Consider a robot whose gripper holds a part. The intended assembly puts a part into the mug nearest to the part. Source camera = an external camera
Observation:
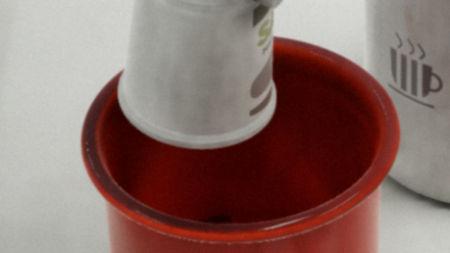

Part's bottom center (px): (197, 97)
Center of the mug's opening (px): (241, 129)
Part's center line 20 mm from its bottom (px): (201, 43)
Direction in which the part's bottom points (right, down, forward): [-0.09, 0.74, 0.67]
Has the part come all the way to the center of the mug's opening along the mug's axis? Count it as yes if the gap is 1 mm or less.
No
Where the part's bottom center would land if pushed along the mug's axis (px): (198, 116)
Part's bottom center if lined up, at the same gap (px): (240, 109)
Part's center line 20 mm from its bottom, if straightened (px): (193, 41)
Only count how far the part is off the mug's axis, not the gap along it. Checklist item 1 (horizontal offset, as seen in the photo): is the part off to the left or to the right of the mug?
Left
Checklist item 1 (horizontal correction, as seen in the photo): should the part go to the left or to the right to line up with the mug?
Right
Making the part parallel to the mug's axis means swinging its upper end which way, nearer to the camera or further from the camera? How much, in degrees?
3 degrees further
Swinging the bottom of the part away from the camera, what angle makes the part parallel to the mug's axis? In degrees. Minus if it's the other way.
-3
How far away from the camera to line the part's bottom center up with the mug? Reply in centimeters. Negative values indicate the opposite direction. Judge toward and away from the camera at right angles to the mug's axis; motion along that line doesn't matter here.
-0.70
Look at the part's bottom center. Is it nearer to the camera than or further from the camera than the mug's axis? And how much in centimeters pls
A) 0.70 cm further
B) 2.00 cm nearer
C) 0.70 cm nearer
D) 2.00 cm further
A
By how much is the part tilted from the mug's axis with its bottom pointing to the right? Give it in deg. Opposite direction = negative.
-6
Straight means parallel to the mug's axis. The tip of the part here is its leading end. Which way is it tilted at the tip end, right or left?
left
